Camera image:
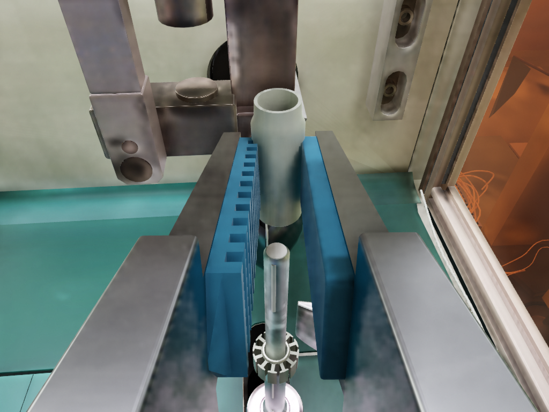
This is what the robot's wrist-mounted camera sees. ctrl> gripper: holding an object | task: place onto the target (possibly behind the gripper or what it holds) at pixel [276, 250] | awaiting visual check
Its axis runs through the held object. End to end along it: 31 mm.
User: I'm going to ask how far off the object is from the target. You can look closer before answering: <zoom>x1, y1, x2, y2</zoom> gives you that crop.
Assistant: <zoom>160, 90, 390, 320</zoom>
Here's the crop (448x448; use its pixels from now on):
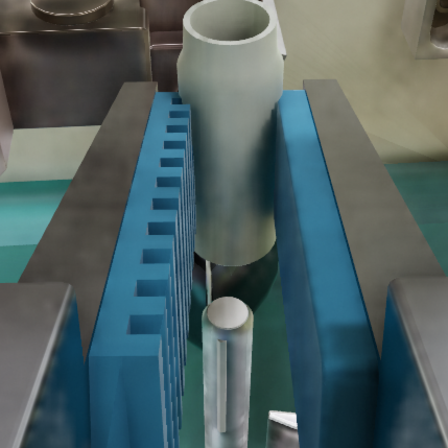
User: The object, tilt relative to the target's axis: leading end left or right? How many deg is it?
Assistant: 1.1° right
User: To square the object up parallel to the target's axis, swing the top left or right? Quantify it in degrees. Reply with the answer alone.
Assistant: 1.1° right
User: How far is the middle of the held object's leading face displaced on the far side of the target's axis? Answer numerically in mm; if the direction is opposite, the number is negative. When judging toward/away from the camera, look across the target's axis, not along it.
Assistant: -2.2
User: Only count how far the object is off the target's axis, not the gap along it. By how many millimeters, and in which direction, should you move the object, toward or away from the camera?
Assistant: 2.2 mm away from the camera
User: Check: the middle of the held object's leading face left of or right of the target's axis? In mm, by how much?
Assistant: 0.5 mm right
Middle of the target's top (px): (227, 312)
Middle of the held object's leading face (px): (232, 236)
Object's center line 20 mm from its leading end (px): (230, 106)
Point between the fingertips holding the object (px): (230, 156)
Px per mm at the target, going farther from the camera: 5.5
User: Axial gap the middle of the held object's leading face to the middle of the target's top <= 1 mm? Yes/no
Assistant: No
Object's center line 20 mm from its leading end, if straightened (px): (234, 105)
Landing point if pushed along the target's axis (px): (230, 324)
